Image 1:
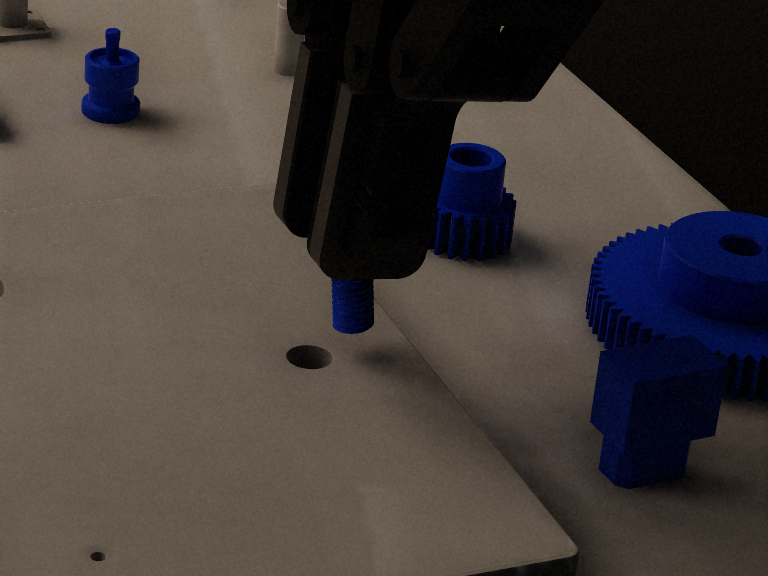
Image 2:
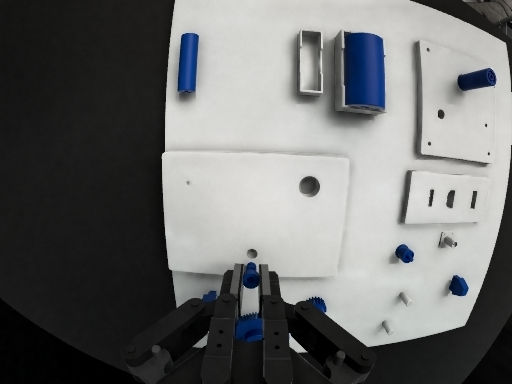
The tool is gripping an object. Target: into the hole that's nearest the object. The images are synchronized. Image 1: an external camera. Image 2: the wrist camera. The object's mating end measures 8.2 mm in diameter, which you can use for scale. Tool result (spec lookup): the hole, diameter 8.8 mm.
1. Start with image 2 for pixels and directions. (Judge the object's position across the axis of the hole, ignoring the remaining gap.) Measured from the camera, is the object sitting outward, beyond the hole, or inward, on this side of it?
Outward
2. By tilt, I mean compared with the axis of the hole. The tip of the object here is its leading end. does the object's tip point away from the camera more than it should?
yes
